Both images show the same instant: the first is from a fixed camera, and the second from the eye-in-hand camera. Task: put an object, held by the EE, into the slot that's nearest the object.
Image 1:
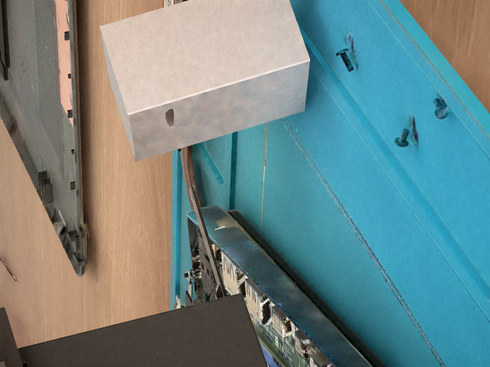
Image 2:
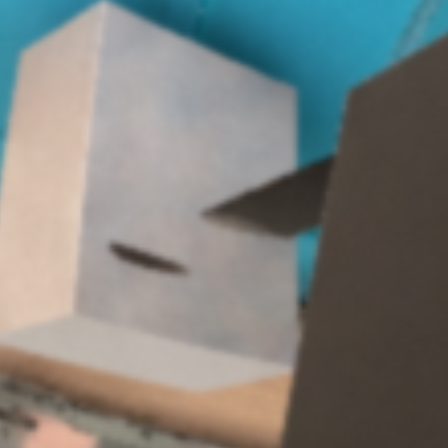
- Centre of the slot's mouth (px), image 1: (169,118)
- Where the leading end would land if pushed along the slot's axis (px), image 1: (167,117)

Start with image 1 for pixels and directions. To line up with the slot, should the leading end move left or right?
Right

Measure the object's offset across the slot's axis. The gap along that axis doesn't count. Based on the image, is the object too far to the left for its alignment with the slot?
Yes
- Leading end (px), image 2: (239,229)
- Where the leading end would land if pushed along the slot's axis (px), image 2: (140,263)
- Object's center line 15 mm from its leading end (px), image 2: (302,204)

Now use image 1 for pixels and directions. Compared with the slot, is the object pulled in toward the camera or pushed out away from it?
Pulled in

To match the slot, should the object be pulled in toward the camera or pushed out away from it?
Pushed out
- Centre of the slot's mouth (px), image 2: (149,261)

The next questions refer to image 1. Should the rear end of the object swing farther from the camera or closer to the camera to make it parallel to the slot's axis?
Farther

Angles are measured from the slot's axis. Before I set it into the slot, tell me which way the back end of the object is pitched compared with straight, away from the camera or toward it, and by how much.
Toward the camera by 5°
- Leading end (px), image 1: (191,191)
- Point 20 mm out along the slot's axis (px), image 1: (189,177)

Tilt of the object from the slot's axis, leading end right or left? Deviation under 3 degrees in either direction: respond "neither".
neither

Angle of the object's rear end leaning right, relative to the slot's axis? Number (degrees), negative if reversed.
-1
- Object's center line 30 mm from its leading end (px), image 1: (218,282)
